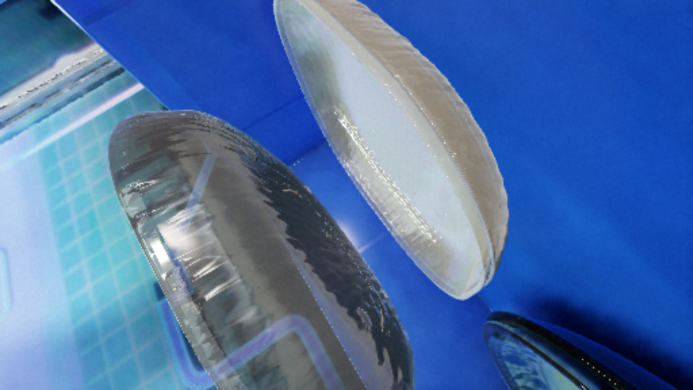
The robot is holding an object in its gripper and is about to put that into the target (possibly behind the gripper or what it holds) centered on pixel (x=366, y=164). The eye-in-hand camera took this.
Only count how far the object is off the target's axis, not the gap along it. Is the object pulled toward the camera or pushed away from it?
pulled
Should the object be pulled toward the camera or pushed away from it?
pushed
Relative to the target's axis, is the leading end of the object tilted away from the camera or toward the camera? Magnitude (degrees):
8° toward
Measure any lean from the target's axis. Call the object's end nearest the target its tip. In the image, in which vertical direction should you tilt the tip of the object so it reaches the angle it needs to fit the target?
Down
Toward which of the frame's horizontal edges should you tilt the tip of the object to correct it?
Toward the bottom edge
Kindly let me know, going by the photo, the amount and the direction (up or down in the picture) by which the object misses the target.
Down, 16.4 mm
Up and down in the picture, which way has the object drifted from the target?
Down
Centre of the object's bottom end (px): (330, 232)
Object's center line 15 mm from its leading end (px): (301, 255)
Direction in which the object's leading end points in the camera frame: [0.78, -0.62, -0.05]
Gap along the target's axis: 31.4 mm
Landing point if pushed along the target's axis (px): (392, 191)
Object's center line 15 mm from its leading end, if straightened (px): (299, 253)
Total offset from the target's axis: 22.2 mm
